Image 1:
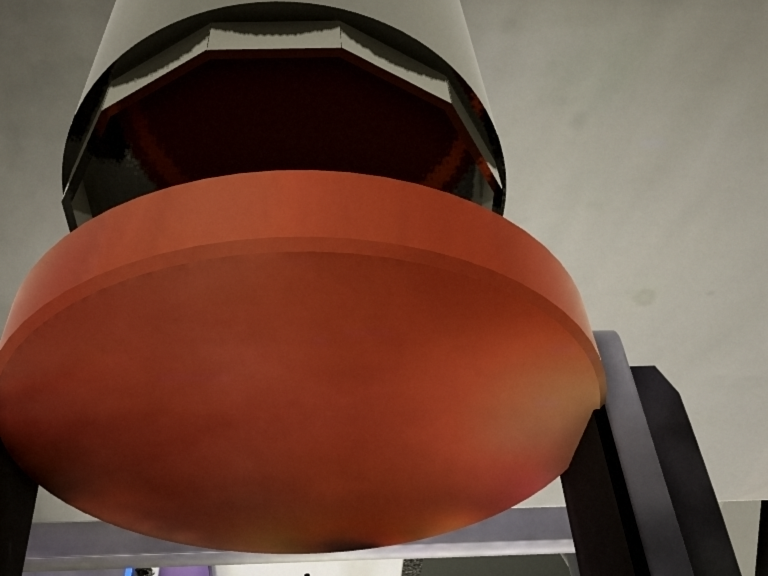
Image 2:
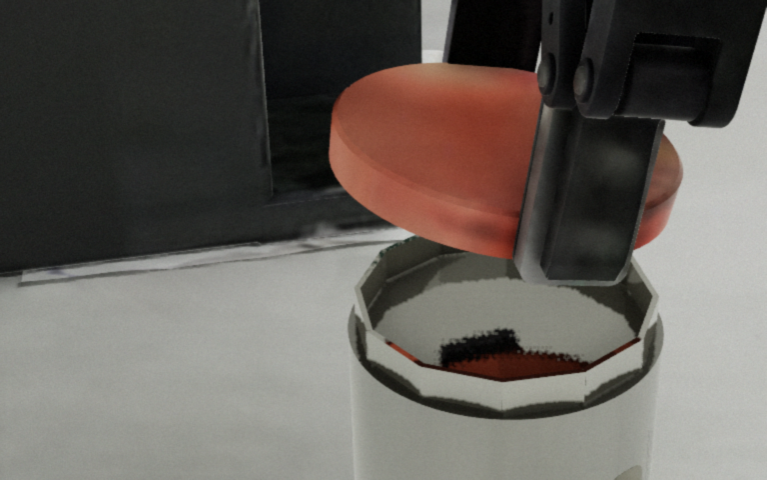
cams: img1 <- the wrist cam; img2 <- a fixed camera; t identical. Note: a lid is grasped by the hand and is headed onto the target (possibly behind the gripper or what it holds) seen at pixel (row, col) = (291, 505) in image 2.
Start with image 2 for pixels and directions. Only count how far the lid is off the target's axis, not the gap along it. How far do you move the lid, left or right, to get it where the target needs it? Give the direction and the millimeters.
1.7 mm right
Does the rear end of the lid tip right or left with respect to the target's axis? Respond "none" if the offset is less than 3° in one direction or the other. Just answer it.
Right
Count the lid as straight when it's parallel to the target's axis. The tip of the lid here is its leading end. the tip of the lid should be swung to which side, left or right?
right
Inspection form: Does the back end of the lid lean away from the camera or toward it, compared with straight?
The back end leans 2° away from the camera.
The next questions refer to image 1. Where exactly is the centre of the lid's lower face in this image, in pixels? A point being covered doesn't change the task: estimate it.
(305, 372)
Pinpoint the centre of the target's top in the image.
(288, 242)
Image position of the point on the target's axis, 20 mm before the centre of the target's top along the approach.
(286, 331)
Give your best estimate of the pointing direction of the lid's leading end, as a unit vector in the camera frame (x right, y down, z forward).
[-0.05, -0.79, 0.62]
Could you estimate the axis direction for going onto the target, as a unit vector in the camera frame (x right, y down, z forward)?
[-0.06, -0.67, 0.74]
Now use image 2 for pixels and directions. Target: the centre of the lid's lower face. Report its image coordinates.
(499, 174)
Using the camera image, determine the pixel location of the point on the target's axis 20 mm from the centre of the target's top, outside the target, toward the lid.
(506, 215)
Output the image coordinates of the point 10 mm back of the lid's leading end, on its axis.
(508, 132)
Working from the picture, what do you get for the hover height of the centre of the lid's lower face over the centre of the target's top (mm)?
29.0
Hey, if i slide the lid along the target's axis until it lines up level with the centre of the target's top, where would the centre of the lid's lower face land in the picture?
(497, 285)
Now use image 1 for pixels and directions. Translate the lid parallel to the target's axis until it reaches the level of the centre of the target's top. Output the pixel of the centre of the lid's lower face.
(306, 236)
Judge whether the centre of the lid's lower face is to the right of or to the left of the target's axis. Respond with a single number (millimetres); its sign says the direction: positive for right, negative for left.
2.8
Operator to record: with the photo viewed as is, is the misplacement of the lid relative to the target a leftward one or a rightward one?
Rightward
